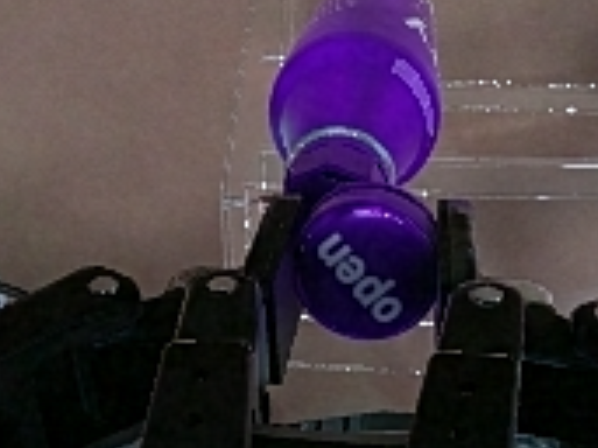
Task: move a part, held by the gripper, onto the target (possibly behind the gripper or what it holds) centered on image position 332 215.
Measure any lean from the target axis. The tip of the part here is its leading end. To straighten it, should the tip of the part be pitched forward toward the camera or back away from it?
The tip should be pitched forward toward the camera.

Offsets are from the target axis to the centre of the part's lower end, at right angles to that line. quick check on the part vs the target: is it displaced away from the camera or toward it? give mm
away from the camera, 2.3 mm

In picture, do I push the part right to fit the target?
No

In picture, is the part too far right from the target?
Yes
